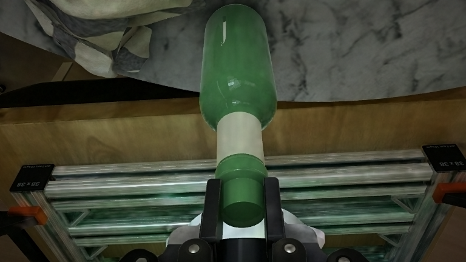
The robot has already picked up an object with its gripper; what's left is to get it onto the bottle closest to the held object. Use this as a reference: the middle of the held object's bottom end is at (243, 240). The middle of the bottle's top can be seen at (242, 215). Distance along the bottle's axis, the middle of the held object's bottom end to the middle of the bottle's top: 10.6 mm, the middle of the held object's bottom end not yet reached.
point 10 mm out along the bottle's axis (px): (243, 234)
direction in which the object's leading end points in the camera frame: [-0.02, -0.93, 0.36]
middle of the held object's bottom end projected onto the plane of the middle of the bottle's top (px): (242, 219)
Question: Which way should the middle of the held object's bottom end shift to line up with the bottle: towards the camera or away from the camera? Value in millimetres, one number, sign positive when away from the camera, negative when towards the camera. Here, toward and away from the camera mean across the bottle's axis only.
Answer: -3.1
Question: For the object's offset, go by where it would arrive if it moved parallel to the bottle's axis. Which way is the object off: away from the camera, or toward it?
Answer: away
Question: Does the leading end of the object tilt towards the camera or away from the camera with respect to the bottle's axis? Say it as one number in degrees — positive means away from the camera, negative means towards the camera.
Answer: -27
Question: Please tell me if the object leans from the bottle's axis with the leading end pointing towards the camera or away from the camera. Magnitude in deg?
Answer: 27° towards
